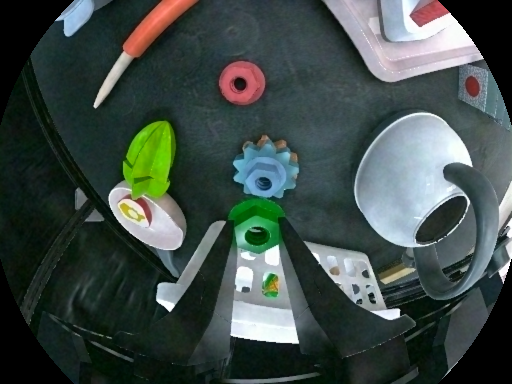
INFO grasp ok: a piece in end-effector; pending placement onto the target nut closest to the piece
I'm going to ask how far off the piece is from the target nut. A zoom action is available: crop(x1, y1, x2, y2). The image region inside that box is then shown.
crop(170, 120, 310, 260)
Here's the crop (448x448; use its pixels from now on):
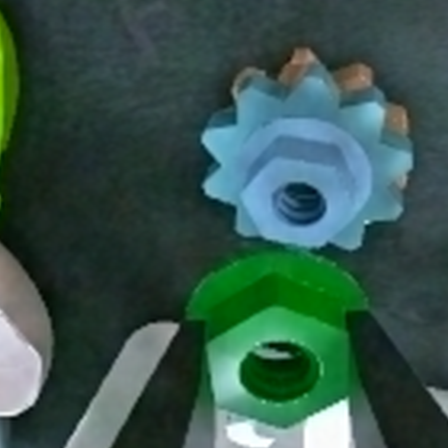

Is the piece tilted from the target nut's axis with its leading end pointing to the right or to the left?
left

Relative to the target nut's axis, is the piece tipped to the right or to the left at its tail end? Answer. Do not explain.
right

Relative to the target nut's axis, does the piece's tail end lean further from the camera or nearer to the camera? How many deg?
nearer, 15°

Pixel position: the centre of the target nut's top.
(298, 205)

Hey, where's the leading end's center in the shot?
(277, 330)

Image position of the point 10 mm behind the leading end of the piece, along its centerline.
(279, 364)

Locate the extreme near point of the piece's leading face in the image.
(288, 247)

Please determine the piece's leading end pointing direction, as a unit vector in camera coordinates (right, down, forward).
[-0.03, -0.44, 0.90]

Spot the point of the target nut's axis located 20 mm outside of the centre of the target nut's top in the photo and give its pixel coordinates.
(287, 264)

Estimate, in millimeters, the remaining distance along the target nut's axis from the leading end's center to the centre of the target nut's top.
37.1 mm

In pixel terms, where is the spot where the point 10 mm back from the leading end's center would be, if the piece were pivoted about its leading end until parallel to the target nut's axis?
(269, 373)

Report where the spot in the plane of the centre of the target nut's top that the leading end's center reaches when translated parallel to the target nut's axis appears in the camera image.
(299, 206)
